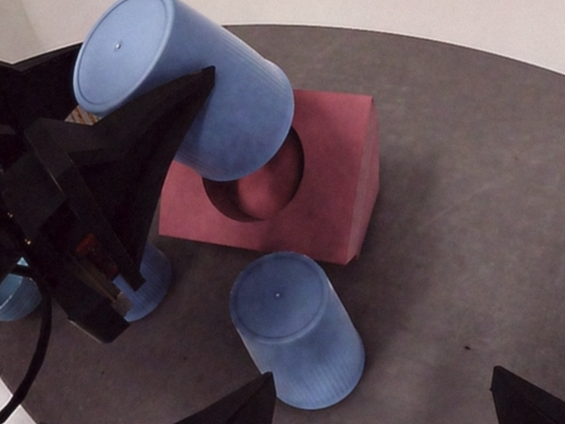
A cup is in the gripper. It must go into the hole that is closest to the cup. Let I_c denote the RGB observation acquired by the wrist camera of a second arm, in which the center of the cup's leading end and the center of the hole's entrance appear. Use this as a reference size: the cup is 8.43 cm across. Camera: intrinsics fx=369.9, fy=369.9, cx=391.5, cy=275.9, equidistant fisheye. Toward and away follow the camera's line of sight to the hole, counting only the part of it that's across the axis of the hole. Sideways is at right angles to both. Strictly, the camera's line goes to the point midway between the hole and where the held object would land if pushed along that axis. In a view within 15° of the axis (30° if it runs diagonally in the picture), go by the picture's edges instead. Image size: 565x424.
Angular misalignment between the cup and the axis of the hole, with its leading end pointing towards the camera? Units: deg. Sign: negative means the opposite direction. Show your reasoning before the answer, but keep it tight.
If it were straight, the cup would be seen about 30° from end-on
It's seen about 34° from end-on
Its rear end leans 34 - 30 = 4° further from the camera, so its leading end points nearer to the camera
So: +4

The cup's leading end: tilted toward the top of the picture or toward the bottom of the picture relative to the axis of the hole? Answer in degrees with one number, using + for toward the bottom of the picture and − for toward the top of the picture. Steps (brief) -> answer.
Leading end at (232, 116)
50 mm back along its center line: (189, 90)
If it were straight, that would be at (190, 98)
The difference has a component of 8.5 px toward the top of the picture
At about 1.93 px/mm, that's 8.5 / 1.93 = 4.4 mm
Its rear end leans asin(4.4 / 50) = 5° that way, so its leading end points toward the bottom of the picture
So: +5

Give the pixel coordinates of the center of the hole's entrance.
(249, 165)

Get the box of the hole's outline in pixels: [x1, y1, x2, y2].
[201, 109, 304, 222]

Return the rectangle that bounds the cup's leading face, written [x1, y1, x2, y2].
[178, 57, 294, 181]

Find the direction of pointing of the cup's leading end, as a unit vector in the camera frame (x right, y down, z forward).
[0.06, -0.10, 0.99]

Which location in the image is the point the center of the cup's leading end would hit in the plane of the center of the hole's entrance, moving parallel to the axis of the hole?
(259, 128)
